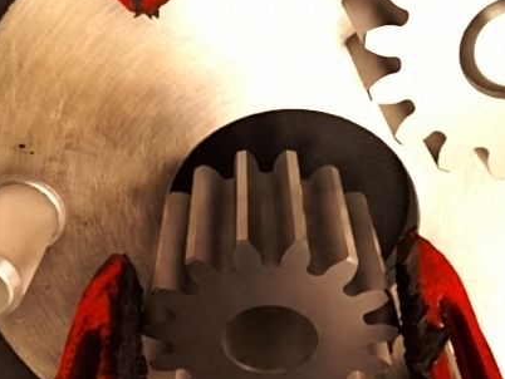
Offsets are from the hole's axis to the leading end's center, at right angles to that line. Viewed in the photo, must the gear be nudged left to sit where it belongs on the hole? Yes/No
No
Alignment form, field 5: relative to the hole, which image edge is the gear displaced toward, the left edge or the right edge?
Left edge
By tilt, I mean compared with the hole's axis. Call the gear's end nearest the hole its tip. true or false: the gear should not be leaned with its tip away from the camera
false
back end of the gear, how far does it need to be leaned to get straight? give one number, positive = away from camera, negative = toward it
-7°
